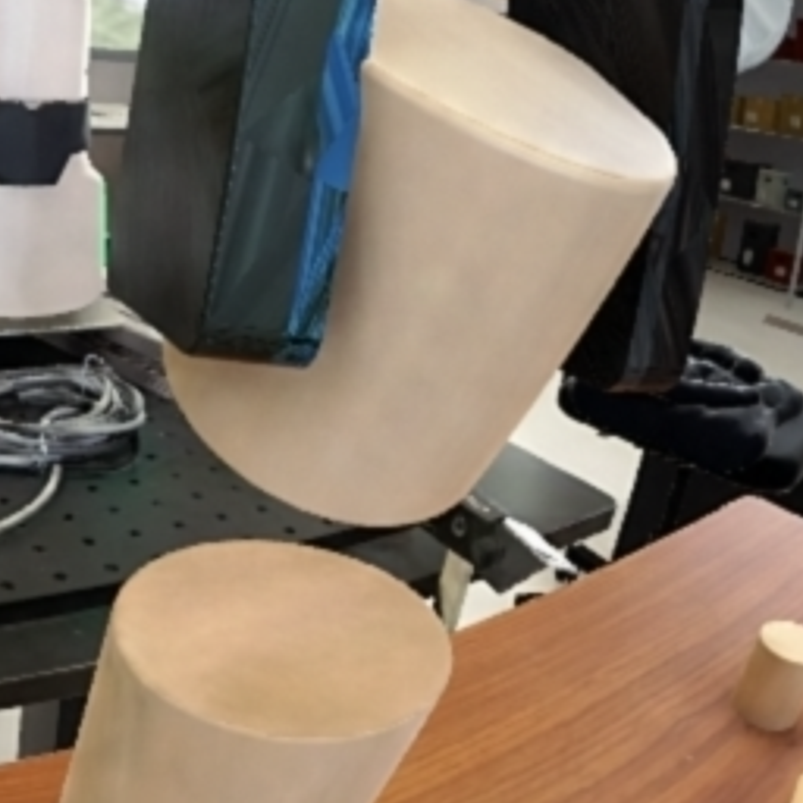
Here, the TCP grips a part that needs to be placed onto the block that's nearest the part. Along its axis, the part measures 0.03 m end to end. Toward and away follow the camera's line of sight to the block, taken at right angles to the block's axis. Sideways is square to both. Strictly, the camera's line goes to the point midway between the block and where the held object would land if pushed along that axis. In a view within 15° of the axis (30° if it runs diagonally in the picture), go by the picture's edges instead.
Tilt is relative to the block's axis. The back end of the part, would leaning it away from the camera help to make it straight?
Yes
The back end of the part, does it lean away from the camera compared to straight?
No
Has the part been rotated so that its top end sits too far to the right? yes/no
yes
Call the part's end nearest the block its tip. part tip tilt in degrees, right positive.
-16
